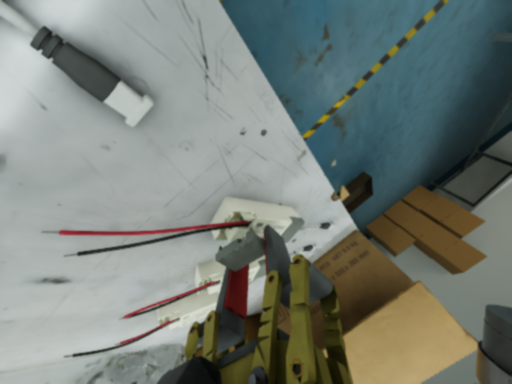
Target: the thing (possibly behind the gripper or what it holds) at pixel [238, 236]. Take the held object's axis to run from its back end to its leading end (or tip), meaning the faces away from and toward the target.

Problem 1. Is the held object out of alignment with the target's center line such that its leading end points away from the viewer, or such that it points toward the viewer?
Away
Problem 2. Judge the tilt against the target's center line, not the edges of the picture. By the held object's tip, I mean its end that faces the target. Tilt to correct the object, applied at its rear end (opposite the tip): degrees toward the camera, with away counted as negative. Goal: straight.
-11°
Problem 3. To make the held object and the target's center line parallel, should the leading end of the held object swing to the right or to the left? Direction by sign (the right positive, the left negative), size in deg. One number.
-13
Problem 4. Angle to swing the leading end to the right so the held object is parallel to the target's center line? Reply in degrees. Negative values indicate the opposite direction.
-13
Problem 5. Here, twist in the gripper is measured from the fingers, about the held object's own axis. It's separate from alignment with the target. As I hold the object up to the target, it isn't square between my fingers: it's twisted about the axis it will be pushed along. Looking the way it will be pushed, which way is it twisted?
Clockwise
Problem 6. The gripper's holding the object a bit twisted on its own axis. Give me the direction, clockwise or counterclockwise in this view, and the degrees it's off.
Clockwise, 8°
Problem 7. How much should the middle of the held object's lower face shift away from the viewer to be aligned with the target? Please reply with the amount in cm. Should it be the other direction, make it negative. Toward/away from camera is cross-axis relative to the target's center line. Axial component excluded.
0.3
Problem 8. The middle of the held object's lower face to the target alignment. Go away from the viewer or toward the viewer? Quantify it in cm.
0.3 cm away
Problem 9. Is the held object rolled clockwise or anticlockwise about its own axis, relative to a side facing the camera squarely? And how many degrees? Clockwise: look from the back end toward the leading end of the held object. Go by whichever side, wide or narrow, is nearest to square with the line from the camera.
31° anticlockwise
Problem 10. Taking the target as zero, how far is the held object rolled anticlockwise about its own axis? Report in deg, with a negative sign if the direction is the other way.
-25
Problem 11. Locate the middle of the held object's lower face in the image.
(241, 241)
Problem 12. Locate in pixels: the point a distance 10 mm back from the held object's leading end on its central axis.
(243, 250)
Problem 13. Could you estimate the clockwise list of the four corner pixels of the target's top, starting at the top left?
(238, 229), (248, 229), (239, 242), (228, 243)
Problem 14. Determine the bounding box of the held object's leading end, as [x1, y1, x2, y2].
[219, 226, 263, 255]
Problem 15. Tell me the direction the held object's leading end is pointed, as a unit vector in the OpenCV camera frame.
[-0.18, -0.57, 0.80]
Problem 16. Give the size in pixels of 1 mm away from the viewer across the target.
0.5
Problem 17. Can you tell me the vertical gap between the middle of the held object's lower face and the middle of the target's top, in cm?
0.8
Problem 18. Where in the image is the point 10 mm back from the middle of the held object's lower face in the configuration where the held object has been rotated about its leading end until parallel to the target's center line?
(246, 250)
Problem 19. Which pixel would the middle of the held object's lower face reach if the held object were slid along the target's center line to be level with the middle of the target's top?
(238, 234)
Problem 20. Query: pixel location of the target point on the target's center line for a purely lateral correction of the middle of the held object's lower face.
(242, 243)
